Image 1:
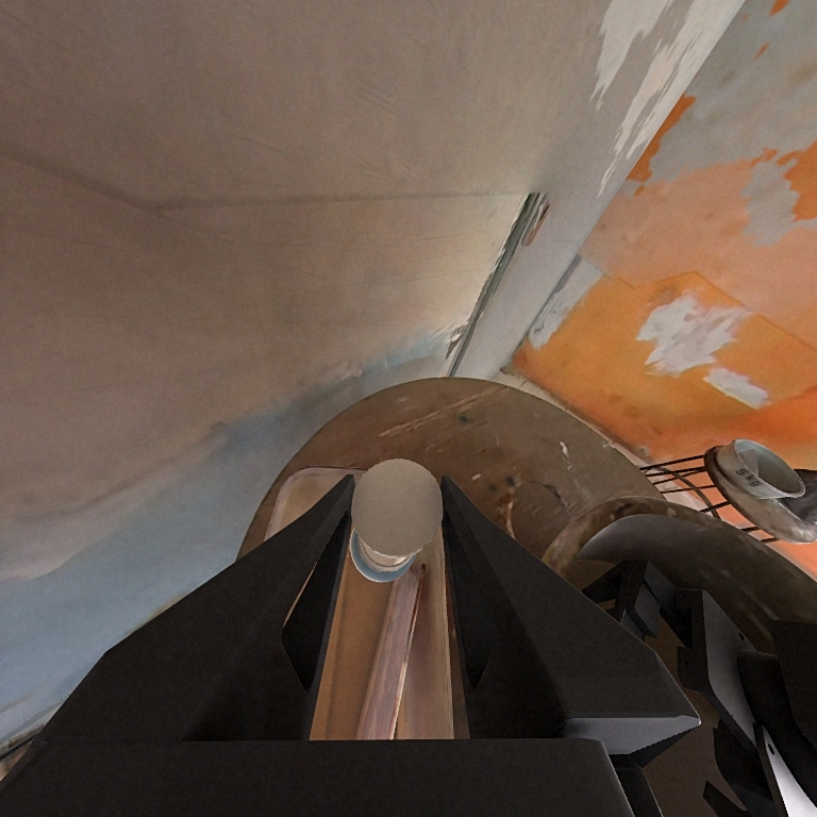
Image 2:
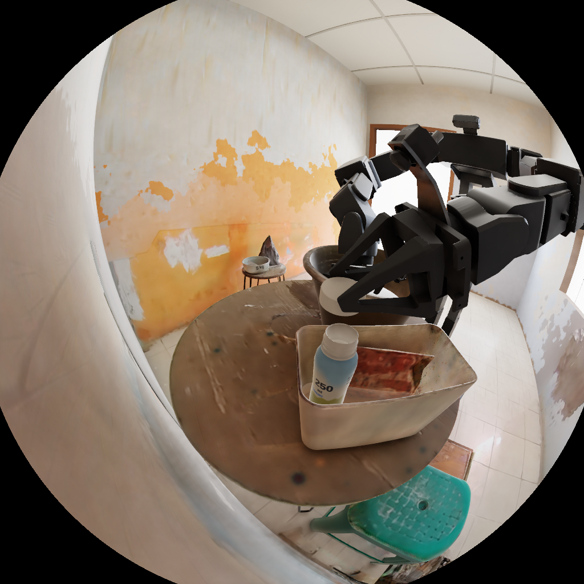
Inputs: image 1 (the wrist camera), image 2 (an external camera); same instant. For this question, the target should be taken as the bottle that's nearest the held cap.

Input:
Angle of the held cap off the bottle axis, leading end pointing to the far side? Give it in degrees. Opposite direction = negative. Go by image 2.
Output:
7.1
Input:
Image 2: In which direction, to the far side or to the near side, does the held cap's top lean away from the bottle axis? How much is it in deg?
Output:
7.1° to the near side
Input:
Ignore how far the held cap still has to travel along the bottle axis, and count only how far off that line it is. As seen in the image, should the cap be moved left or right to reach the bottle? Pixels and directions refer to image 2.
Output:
Right
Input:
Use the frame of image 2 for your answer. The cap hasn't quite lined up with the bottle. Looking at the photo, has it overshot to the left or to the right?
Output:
It has overshot to the left.
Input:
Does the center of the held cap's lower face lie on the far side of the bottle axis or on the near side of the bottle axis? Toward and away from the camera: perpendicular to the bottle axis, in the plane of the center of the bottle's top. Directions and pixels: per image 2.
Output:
near side
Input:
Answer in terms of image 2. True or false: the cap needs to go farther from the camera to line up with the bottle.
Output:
True
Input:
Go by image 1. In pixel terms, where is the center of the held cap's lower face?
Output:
(397,508)
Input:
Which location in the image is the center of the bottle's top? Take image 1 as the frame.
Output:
(389,533)
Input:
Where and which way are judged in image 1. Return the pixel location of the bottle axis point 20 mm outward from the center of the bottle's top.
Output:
(393,529)
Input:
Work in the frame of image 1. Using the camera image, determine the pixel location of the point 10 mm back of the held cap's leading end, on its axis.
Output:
(397,503)
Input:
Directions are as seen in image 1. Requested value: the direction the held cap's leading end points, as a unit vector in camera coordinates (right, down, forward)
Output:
[-0.03, 0.57, 0.82]
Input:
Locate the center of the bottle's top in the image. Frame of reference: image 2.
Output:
(342,332)
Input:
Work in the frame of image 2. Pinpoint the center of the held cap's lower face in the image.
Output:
(341,301)
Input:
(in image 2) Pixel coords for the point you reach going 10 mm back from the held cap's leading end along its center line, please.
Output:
(343,292)
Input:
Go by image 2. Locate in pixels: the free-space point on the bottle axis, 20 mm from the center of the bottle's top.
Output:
(345,316)
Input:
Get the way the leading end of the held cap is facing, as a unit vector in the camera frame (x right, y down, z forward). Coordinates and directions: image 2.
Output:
[-0.02, 0.81, 0.58]
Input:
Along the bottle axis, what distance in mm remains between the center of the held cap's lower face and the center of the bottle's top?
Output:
37 mm
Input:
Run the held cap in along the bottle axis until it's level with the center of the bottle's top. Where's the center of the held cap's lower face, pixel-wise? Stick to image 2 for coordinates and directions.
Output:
(335,333)
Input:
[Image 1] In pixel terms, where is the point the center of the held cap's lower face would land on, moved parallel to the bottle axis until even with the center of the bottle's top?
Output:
(390,521)
